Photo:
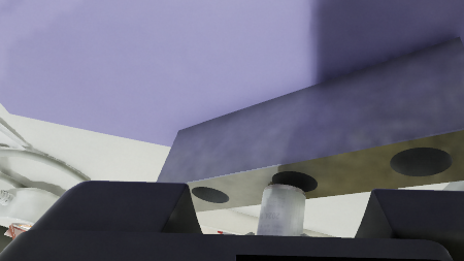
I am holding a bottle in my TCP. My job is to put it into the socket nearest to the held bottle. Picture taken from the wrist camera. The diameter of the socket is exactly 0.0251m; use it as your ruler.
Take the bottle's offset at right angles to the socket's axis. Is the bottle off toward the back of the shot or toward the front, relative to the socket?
Toward the back
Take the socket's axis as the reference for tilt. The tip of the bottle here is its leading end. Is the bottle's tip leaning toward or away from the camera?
It's leaning toward the camera.
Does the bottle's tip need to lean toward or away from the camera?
It needs to lean away from the camera.
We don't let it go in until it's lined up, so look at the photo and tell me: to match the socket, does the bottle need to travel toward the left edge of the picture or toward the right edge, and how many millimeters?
Toward the right edge, 4.6 mm
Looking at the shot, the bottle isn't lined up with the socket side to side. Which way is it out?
Left
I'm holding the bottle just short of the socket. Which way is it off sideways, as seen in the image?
Left.
